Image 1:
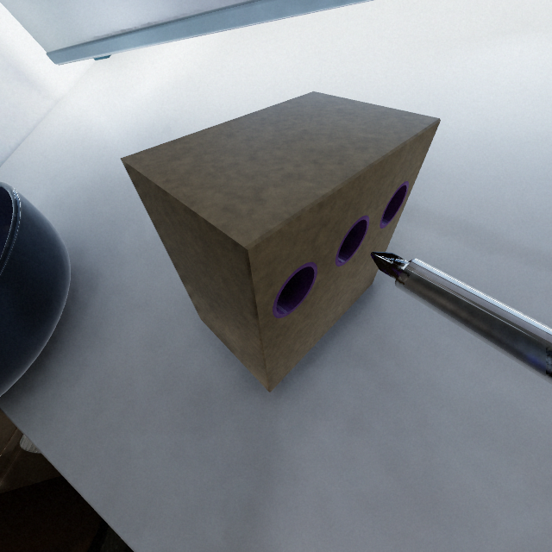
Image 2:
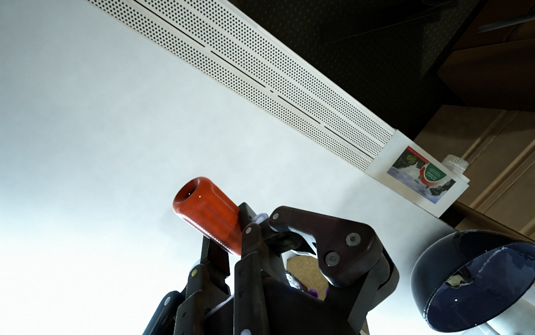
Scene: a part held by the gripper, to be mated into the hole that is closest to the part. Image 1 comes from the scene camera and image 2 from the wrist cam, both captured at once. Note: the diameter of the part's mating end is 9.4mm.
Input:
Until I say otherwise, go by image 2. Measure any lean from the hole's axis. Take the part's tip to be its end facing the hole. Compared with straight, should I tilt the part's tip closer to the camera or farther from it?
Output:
Closer to the camera.
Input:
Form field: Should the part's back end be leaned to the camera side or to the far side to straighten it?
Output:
The back end should be leaned 9° to the far side.
